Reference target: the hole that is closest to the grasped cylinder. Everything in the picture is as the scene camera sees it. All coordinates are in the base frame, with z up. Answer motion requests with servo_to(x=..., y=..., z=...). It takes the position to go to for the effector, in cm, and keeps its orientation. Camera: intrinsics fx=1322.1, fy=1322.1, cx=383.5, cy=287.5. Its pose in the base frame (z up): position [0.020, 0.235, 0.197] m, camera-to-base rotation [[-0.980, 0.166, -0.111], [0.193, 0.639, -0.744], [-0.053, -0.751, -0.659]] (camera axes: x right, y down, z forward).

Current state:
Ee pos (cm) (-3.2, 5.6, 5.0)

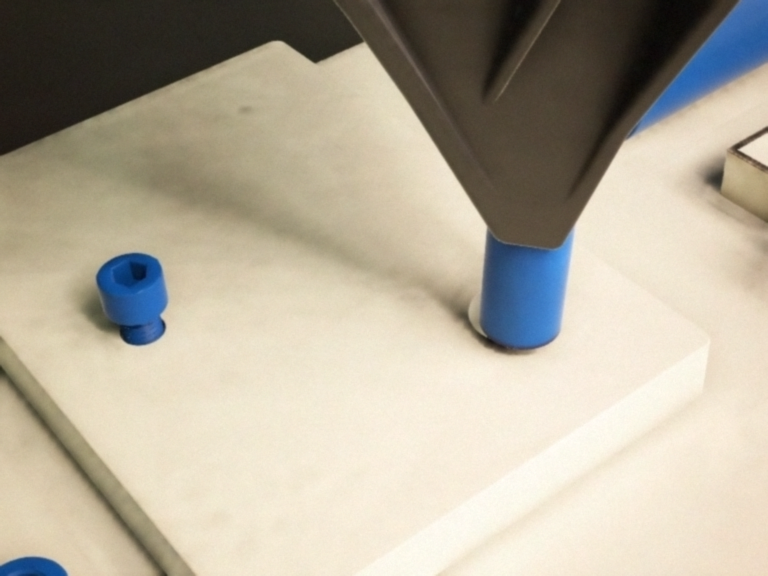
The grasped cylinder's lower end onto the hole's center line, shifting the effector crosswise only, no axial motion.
servo_to(x=-3.2, y=5.0, z=5.0)
